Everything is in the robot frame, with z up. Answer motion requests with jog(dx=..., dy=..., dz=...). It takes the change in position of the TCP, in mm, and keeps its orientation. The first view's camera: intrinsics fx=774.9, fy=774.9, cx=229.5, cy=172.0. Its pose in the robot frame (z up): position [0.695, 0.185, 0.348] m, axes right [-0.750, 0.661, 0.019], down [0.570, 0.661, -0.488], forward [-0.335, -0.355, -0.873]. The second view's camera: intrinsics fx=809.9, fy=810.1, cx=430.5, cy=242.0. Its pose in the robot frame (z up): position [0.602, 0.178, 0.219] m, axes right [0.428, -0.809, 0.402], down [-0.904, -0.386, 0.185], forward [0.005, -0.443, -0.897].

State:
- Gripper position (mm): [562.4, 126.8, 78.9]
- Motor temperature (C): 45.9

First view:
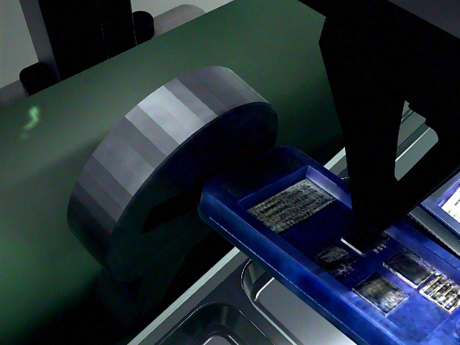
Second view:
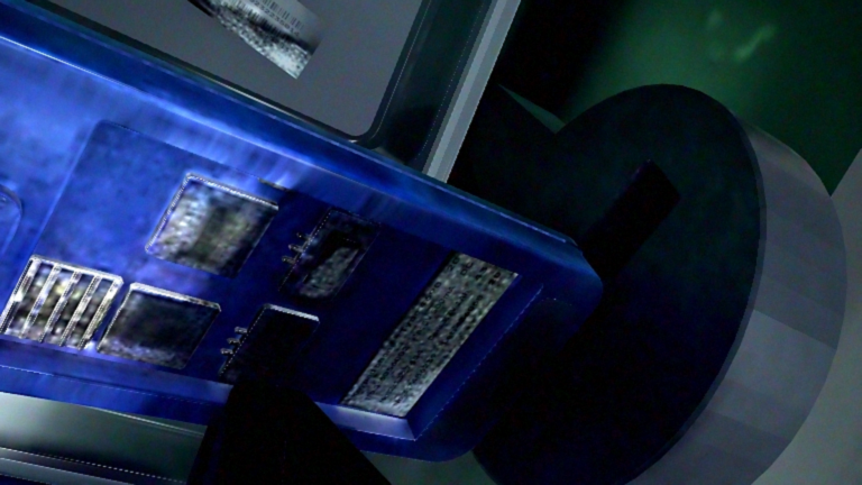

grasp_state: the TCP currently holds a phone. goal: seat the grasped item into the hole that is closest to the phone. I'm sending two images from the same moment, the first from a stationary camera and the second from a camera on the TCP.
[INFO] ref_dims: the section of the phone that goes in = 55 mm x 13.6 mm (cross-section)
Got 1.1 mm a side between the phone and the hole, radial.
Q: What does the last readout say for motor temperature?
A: 45.9 C
